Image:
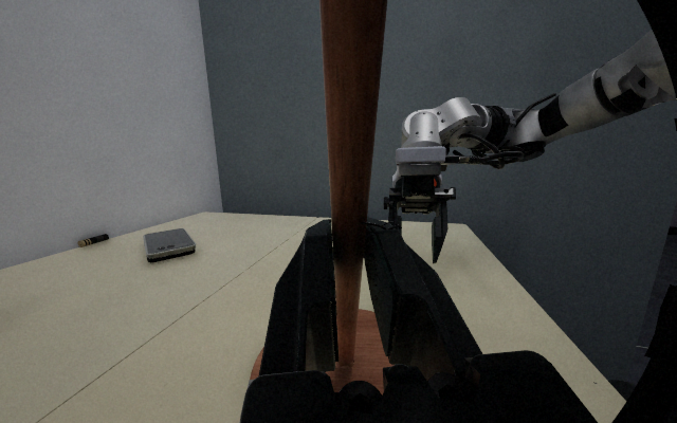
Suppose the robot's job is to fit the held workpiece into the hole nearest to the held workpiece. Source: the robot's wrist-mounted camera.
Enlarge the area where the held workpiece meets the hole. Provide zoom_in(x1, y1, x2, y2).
zoom_in(290, 290, 400, 400)
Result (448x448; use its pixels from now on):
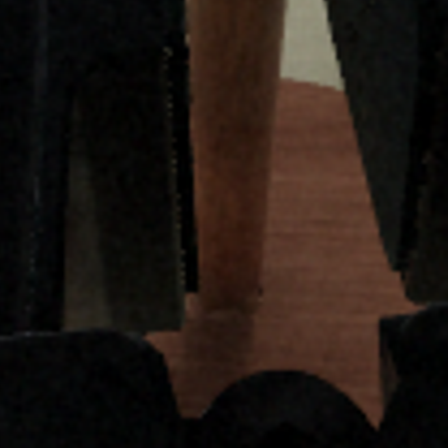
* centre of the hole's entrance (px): [227, 292]
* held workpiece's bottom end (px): [231, 268]
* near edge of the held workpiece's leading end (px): [231, 304]
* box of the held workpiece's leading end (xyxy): [200, 234, 261, 303]
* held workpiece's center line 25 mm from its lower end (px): [231, 227]
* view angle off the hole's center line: 47°
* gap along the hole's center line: 0.005 m
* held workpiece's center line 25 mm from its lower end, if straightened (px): [230, 155]
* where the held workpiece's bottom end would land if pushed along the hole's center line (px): [231, 291]
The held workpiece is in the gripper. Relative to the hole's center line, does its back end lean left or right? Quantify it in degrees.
0°
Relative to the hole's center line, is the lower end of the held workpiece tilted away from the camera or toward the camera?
away
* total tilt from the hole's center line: 33°
